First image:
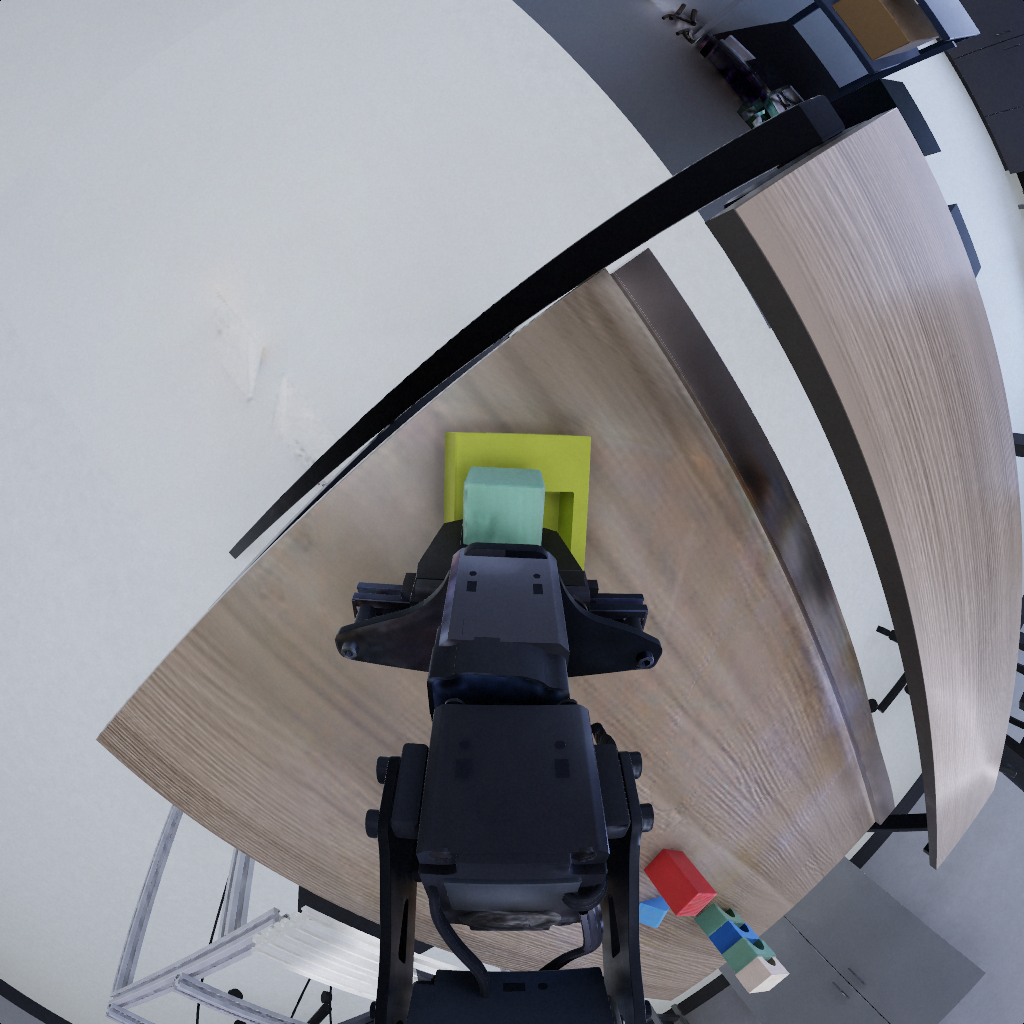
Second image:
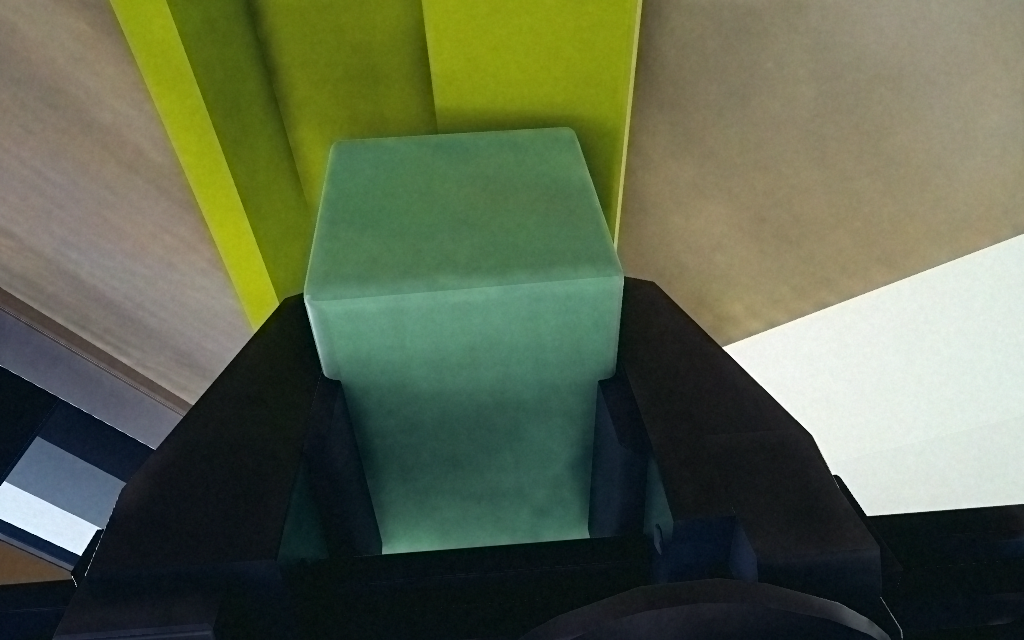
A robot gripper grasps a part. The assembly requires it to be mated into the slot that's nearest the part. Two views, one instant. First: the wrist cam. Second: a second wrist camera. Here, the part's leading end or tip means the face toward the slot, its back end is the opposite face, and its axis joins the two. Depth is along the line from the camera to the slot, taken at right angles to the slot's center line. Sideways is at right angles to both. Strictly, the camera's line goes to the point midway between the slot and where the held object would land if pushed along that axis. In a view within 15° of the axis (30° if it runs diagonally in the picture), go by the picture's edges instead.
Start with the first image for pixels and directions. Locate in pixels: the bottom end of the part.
[502, 538]
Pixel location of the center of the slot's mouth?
[538, 561]
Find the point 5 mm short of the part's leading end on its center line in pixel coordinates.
[502, 542]
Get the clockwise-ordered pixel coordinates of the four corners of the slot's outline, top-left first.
[507, 491], [574, 491], [566, 622], [503, 628]
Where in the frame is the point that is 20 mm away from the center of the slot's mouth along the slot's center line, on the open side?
[553, 573]
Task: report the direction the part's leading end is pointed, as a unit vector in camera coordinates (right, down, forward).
[-0.01, -0.29, 0.96]
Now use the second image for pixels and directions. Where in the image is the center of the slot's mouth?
[340, 198]
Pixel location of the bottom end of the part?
[469, 328]
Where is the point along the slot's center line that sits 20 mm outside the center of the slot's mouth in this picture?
[286, 298]
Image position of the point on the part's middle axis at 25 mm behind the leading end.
[477, 467]
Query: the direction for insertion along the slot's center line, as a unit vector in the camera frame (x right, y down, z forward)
[0.18, -0.73, 0.66]
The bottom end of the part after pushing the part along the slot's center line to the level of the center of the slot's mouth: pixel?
[483, 281]
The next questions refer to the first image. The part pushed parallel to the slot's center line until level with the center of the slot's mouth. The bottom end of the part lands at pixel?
[496, 533]
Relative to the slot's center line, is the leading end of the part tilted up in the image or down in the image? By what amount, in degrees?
up, 6°
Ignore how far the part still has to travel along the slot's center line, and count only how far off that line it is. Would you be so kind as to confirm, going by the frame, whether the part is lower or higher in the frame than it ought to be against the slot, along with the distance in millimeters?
Higher, 14.3 mm
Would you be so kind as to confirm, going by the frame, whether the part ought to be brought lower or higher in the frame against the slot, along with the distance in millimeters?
Lower, 14.3 mm
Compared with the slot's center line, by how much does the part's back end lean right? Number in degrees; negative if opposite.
-15
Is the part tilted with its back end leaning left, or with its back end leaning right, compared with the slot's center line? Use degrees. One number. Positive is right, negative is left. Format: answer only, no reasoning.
-15
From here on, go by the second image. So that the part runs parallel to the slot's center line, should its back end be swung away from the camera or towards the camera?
away
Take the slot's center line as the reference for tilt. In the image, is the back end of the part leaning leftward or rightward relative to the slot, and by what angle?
Rightward, 11°
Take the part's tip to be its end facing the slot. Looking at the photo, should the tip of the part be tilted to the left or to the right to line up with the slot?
To the right.
